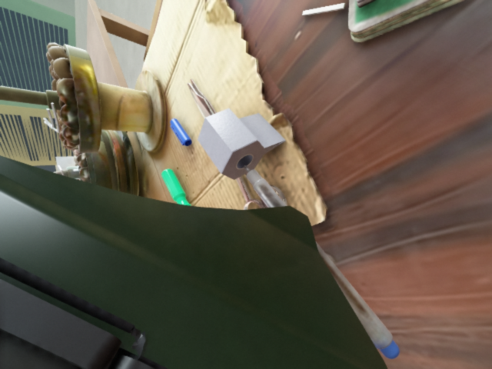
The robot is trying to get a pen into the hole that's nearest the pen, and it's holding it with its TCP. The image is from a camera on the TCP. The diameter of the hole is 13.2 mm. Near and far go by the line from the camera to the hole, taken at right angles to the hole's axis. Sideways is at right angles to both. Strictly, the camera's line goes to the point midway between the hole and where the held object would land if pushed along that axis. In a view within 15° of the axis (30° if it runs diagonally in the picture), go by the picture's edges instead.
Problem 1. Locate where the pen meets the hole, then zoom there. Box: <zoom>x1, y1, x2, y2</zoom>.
<zoom>190, 120, 290, 220</zoom>
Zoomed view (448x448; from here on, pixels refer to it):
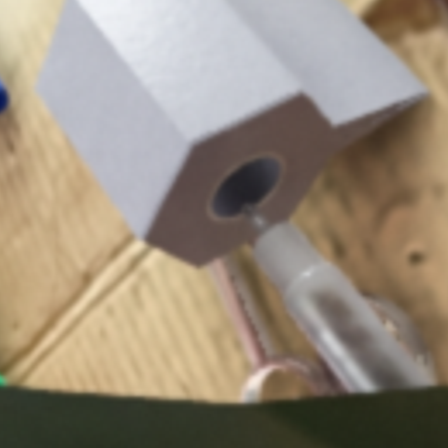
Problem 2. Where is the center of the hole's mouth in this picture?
[246, 188]
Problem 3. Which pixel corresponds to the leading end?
[244, 205]
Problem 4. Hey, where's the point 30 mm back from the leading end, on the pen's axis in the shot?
[365, 356]
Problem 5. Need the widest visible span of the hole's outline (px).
83 px
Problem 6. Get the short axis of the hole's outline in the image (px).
41 px
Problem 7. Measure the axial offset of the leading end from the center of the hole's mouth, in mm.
5 mm
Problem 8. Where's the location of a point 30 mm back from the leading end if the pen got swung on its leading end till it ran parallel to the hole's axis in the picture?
[364, 357]
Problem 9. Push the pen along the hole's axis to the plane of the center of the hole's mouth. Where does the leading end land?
[228, 184]
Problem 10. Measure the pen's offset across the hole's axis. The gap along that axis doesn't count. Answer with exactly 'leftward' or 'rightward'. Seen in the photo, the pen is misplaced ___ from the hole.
leftward
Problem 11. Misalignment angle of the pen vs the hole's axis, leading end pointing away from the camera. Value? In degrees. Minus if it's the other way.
0
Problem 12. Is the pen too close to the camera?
Yes.
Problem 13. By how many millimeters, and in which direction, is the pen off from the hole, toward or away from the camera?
4 mm toward the camera
